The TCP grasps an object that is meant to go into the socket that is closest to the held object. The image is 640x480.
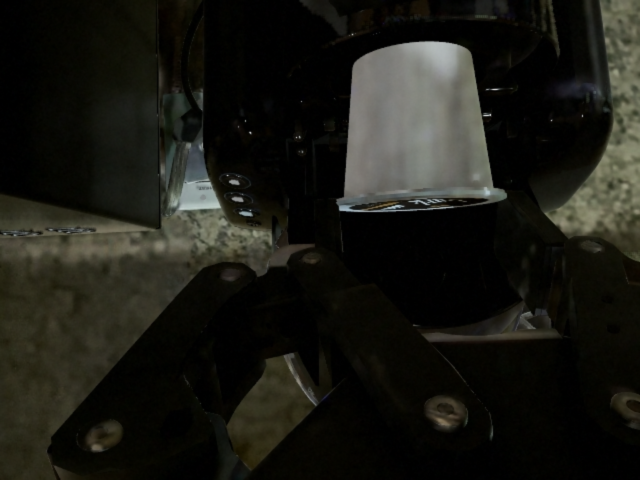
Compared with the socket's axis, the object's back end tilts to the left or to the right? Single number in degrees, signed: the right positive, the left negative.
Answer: -1
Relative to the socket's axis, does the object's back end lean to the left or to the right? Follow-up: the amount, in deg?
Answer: 1° left
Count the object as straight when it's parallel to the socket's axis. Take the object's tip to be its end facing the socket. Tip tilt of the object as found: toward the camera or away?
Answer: As found, the tip is tilted 3° toward the camera.
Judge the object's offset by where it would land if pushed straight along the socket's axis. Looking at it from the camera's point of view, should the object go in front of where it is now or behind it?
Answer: behind
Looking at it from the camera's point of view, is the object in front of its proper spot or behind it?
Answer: front
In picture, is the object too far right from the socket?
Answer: No
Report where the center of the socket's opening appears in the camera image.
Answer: (417, 83)
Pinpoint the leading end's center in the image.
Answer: (411, 64)
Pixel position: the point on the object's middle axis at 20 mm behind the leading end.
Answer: (414, 129)
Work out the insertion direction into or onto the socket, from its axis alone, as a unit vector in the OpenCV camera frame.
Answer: [-0.05, -1.00, 0.07]
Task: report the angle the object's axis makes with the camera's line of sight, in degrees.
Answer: 72
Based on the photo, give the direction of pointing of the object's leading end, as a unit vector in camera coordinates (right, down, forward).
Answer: [-0.05, -1.00, 0.02]
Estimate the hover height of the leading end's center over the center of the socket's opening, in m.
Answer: 0.0043
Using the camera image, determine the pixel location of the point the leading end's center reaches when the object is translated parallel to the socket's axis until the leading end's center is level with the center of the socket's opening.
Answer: (410, 50)
